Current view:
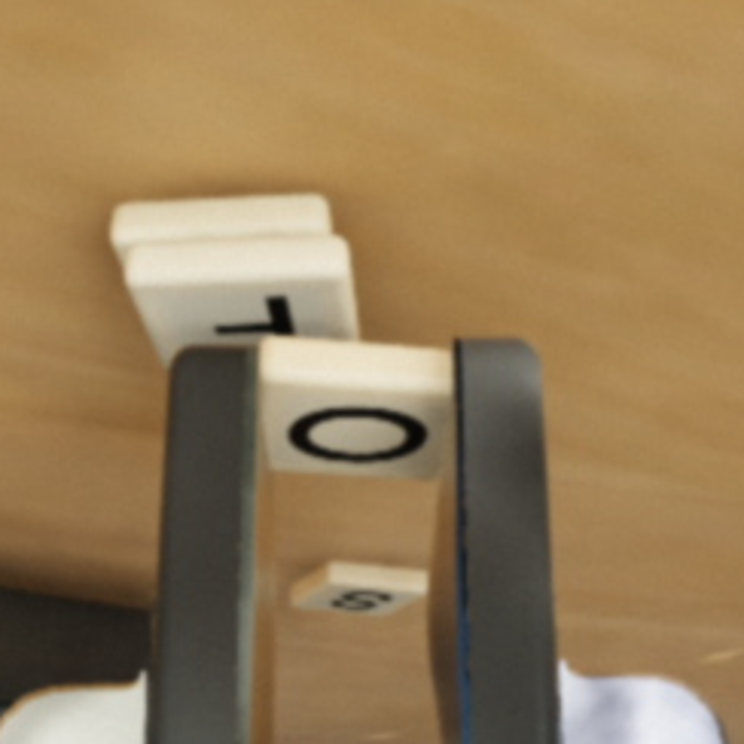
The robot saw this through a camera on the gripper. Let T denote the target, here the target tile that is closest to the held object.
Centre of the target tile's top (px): [247, 328]
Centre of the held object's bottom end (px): [356, 392]
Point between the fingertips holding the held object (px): [357, 396]
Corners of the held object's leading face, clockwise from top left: [259, 328], [491, 347], [438, 444], [236, 430]
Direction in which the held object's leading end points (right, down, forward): [0.00, -0.85, 0.52]
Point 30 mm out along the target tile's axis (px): [240, 668]
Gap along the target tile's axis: 6.1 mm
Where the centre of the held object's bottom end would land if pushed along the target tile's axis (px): [355, 327]
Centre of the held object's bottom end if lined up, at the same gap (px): [245, 392]
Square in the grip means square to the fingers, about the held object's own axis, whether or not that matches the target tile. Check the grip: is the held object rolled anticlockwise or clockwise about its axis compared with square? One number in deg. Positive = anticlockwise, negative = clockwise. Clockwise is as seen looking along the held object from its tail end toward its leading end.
-9
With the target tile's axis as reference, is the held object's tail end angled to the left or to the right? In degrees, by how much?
1 deg left
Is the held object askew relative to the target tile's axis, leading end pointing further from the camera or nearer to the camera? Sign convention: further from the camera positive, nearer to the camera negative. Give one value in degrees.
4
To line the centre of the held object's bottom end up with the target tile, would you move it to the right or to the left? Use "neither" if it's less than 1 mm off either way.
Left
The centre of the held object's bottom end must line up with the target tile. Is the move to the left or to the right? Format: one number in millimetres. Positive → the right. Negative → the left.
-9.5
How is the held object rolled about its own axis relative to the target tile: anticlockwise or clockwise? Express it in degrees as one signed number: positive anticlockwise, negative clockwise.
-13
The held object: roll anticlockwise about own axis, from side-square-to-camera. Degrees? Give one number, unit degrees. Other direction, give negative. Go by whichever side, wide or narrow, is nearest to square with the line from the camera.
-10
